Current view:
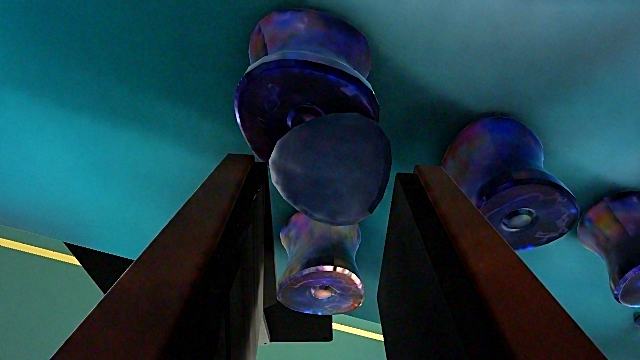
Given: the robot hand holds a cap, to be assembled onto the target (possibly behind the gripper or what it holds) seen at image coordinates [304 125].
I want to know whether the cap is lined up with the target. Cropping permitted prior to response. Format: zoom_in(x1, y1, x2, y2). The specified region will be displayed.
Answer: zoom_in(140, 10, 460, 330)
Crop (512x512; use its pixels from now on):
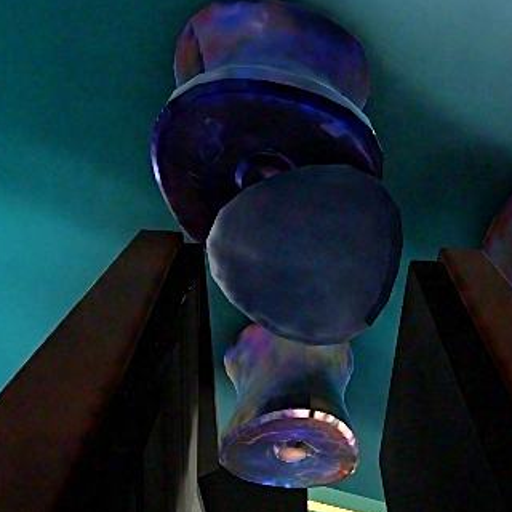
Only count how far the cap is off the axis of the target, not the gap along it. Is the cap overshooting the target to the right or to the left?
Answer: right
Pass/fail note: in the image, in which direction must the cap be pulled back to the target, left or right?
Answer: Left
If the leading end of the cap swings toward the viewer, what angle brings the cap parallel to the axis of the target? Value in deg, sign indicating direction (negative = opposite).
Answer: 21
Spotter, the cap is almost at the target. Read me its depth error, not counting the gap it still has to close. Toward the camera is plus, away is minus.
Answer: -6.2 mm
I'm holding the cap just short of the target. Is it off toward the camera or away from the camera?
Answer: It's off away from the camera.
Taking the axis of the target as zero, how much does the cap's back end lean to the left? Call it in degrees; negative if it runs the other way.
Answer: 0
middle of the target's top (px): [263, 185]
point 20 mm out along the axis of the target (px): [254, 336]
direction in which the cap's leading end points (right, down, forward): [0.01, -0.38, 0.92]
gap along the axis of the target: 3.4 mm
